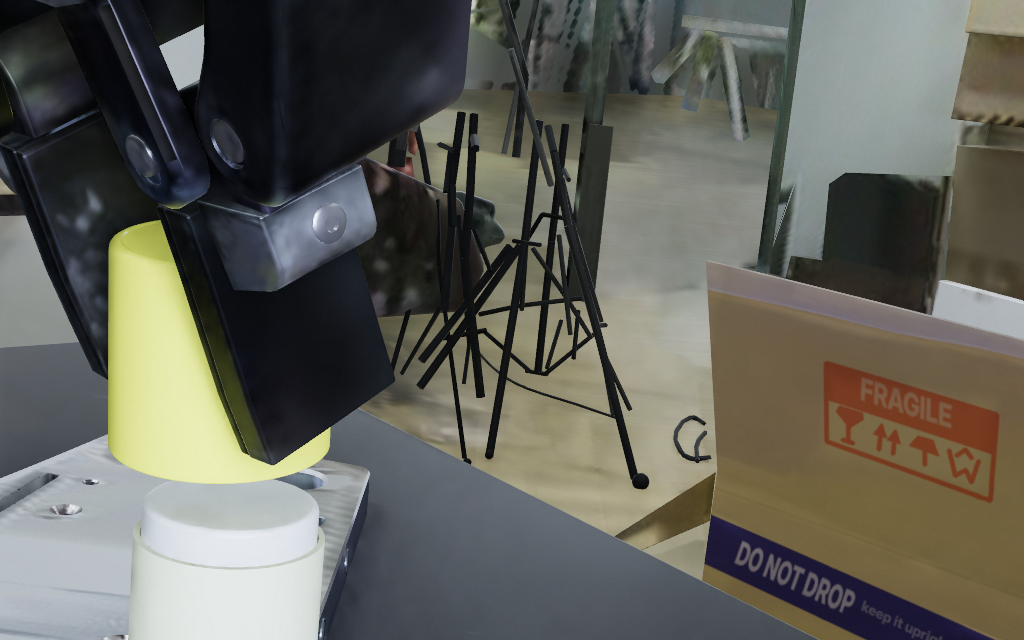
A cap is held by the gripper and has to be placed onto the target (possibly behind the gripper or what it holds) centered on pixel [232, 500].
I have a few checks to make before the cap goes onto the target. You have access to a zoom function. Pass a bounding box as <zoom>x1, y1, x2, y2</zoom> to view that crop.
<zoom>60, 220, 480, 640</zoom>
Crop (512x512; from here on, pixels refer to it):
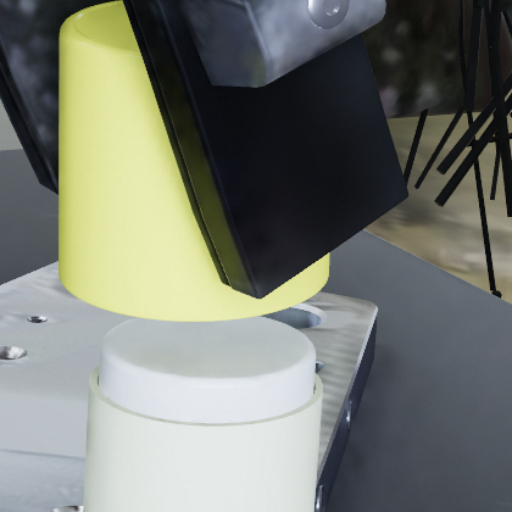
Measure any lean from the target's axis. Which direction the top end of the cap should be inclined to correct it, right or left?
It should be inclined to the right.
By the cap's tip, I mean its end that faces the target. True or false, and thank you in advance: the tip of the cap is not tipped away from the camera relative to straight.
False
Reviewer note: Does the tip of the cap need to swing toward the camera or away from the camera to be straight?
The tip needs to swing 3° toward the camera.
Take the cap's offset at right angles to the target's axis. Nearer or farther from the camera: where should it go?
farther
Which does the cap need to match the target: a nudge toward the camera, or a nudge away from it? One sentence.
It needs a nudge away from the camera.
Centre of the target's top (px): (209, 342)
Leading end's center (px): (195, 271)
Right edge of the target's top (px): (317, 346)
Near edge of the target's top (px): (208, 380)
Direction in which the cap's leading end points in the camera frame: [-0.07, 0.96, 0.28]
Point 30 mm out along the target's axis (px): (224, 91)
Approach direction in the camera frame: [-0.10, 0.97, 0.22]
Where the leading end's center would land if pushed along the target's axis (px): (191, 347)
